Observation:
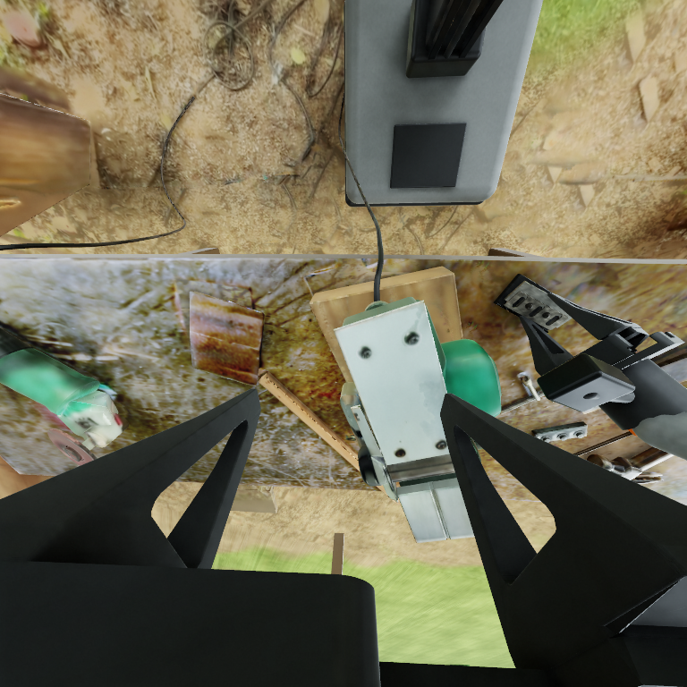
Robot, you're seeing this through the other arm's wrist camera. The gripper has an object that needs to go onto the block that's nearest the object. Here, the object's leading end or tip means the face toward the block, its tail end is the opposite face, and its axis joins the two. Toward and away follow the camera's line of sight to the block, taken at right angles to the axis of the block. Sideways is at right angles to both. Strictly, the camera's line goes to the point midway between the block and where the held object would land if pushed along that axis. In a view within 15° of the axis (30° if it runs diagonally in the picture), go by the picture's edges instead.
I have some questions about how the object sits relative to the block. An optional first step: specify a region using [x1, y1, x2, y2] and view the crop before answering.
[470, 250, 600, 380]
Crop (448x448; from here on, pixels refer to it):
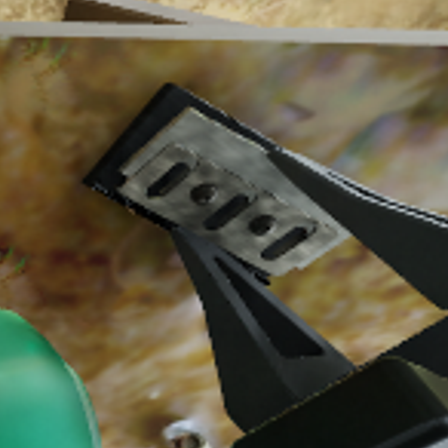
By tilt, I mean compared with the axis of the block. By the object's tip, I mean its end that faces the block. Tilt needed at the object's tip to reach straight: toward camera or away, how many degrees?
Toward, 4°
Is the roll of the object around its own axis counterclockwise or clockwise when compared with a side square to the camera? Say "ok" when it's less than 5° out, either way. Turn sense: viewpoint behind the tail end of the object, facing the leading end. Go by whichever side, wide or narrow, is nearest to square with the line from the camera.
counterclockwise
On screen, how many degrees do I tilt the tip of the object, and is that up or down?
16°, down
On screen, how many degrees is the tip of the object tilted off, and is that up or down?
16°, up
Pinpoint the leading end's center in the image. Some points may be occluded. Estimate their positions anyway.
(237, 195)
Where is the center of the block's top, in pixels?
(221, 189)
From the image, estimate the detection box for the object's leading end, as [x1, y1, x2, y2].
[104, 105, 377, 276]
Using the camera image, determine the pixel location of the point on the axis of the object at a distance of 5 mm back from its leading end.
(242, 202)
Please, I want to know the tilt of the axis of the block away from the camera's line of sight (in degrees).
39°
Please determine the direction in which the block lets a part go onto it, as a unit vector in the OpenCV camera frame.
[0.06, -0.47, 0.88]
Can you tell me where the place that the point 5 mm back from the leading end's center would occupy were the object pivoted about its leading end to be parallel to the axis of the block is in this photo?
(246, 200)
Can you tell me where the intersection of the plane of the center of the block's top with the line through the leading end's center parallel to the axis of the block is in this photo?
(222, 187)
